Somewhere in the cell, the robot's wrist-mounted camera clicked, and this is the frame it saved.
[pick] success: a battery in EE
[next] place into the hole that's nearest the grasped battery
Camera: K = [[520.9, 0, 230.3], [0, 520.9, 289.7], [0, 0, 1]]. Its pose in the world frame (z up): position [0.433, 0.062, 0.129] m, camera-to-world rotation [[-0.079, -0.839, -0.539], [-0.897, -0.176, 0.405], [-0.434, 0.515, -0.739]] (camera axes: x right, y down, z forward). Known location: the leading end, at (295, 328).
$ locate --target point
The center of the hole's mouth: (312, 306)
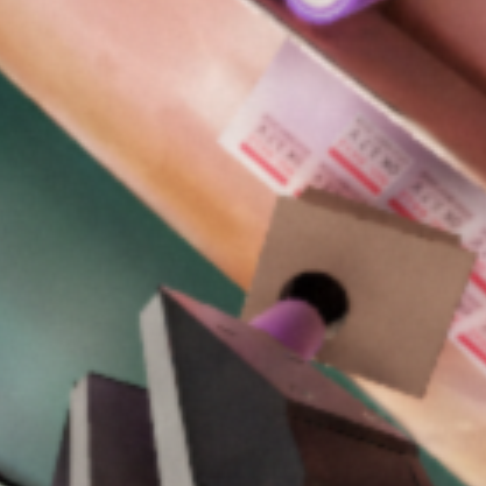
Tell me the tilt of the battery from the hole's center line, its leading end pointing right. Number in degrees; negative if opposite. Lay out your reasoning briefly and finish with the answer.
Leading end at (295, 328)
10 mm back along its center line: (285, 337)
If it were straight, that would be at (290, 334)
The difference has a component of 5.4 px left
At about 3.62 px/mm, that's 5.4 / 3.62 = 1.5 mm
Its tail end leans asin(1.5 / 10) = 9° that way, so its leading end points right
Answer: 9

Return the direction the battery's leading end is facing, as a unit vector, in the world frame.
[-0.36, 0.04, -0.93]

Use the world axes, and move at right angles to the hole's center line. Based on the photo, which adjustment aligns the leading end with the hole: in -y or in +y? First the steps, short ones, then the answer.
Move right ≈ 4.0 mm, along [0.04, -0.97, -0.22]
Move down in the image ≈ -5.5 mm, along [-0.89, -0.13, 0.43]
y: 4.0 × -0.97 + -5.5 × -0.13 = -3.2 mm
Answer: -y

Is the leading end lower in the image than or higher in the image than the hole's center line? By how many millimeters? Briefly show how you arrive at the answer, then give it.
Leading end at (295, 328), hole at (312, 306)
Gap along the axis ≈ 8.7 mm
Pushed straight in, it lands at (299, 323)
Its miss has a component of 17.7 px down in the image
Scale that way ≈ 3.22 px/mm
Offset = 17.7 / 3.22 = 5.5 mm
Answer: 5.5 mm lower

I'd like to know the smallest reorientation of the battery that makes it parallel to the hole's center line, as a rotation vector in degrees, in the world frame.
[7, 6, -3]

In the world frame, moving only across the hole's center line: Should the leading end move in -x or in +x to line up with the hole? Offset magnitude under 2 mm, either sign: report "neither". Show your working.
Move right ≈ 4.0 mm, along [0.04, -0.97, -0.22]
Move down in the image ≈ -5.5 mm, along [-0.89, -0.13, 0.43]
x: 4.0 × 0.04 + -5.5 × -0.89 = 5.1 mm
Answer: +x

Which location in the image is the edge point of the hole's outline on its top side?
(313, 270)

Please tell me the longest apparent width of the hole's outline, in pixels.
73

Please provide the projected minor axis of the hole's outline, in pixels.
70

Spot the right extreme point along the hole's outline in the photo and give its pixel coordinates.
(349, 307)

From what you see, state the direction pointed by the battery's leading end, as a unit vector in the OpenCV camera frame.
[0.39, -0.19, 0.90]
